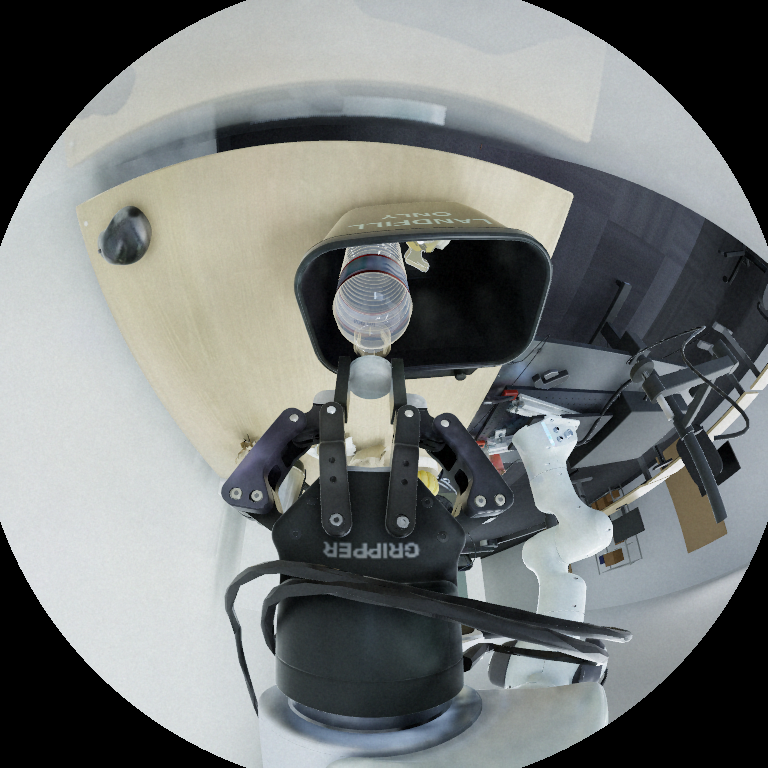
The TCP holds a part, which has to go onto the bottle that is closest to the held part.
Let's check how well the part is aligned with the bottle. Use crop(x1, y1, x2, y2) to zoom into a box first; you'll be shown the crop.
crop(330, 310, 430, 410)
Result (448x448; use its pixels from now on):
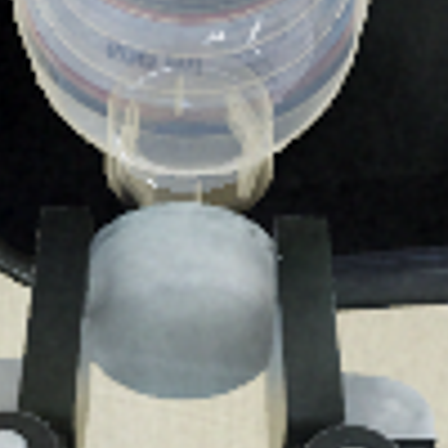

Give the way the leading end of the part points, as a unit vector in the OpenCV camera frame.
[-0.02, -0.75, 0.66]

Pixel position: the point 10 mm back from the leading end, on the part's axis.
[182, 330]

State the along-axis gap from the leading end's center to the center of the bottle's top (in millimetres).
19.3

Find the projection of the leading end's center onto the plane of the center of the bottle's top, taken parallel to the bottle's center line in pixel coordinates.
[183, 187]

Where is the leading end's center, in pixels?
[182, 277]

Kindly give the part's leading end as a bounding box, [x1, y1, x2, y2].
[79, 202, 286, 344]

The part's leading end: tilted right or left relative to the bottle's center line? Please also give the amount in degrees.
0.2 degrees right

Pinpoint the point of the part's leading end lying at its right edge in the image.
[286, 278]

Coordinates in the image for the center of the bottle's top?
[189, 167]

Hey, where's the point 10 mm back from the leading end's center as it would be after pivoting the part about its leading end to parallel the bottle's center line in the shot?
[182, 329]

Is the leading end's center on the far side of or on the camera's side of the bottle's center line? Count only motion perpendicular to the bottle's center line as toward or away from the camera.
Far side

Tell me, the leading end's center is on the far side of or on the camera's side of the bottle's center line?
Far side
